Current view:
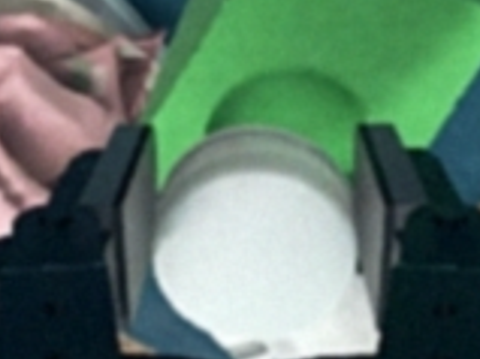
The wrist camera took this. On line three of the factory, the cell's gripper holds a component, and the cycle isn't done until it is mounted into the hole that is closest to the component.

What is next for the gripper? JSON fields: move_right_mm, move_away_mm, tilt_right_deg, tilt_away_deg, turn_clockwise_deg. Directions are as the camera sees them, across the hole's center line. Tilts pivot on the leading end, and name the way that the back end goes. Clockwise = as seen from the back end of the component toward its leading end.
{"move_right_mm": 7.8, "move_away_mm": -1.5, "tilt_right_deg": 0, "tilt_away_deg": 0, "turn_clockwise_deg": 0}
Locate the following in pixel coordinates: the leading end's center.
(255, 214)
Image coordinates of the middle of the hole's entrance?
(288, 147)
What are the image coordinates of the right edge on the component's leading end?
(353, 208)
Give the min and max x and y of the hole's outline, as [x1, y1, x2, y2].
[203, 65, 373, 222]
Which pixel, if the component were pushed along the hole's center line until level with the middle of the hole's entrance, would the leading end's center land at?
(255, 155)
